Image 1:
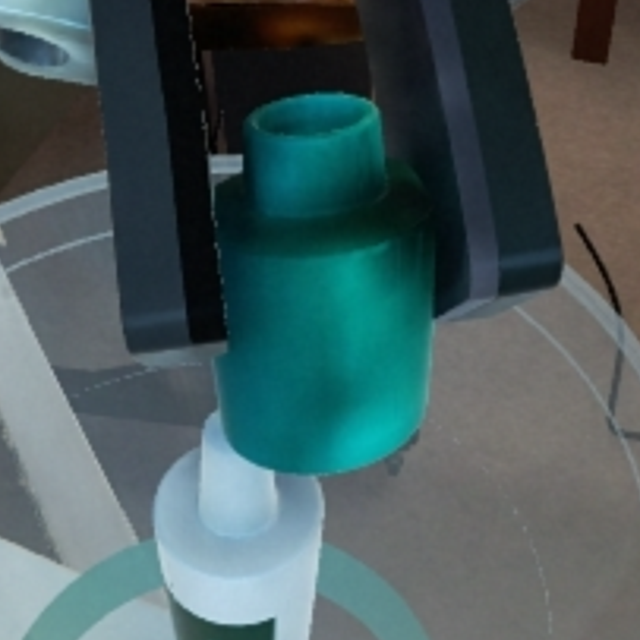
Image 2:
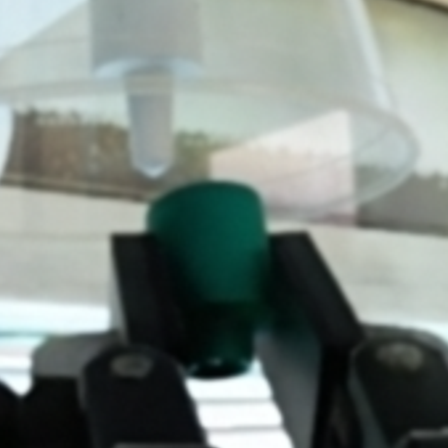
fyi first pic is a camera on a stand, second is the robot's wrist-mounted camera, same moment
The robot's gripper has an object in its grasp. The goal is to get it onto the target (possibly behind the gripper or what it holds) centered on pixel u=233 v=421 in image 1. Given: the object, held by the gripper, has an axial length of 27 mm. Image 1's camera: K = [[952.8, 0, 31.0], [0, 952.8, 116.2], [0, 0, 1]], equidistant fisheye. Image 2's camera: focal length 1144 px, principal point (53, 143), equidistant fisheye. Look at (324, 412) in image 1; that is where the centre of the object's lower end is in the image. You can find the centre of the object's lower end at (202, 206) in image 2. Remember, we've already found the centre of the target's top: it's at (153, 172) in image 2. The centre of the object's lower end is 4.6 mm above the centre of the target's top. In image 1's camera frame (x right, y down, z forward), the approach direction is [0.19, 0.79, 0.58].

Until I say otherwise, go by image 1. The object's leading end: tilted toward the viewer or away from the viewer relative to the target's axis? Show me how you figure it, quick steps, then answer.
If it were straight, the object would be seen about 35° from end-on
It's seen about 52° from end-on
Its rear end leans 52 - 35 = 17° away from the viewer, so its leading end points toward the viewer
Answer: Toward
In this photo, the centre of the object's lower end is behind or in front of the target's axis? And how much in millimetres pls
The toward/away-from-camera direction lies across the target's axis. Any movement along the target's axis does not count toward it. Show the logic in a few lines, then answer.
Image 1: leading end at (324, 412), target at (233, 421)
Image 2: leading end at (202, 206), target at (153, 172)
Let g be the gap along the axis, d the offset away from image 1's camera, and s the offset to the right in image 1
s ≈ 8.1 mm
In image 1 it looks 0.0 mm out along the axis: 0.57 g + 0.82 d - 0.07 s = 0.0
In image 2 it looks 5.5 mm out along the axis: 0.97 g - 0.24 d + 0.06 s = 5.5
Solving: g = 4.6 mm, d = -2.5 mm
Answer: 2.5 mm in front
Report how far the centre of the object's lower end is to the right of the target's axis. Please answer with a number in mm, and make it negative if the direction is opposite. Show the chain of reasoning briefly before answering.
Leading end at (324, 412), target at (233, 421)
Gap along the axis ≈ 4.6 mm
Pushed straight on, it lands at (322, 442)
Its miss has a component of 89.2 px to the right
Scale that way ≈ 11.0 px/mm
Offset = 89.2 / 11.0 = 8.1 mm
Answer: 8.1
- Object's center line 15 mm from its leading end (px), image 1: (319, 261)
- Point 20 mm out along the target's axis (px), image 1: (223, 273)
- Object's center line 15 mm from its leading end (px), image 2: (211, 294)
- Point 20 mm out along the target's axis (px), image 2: (159, 304)
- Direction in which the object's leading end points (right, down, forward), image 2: [-0.02, -0.84, 0.55]
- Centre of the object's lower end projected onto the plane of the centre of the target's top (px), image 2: (201, 177)
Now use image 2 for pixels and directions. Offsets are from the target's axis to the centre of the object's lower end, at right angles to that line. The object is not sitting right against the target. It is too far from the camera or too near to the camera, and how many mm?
Too far from the camera, by 4.5 mm.
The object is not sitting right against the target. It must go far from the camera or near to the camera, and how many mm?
Near to the camera, by 4.5 mm.
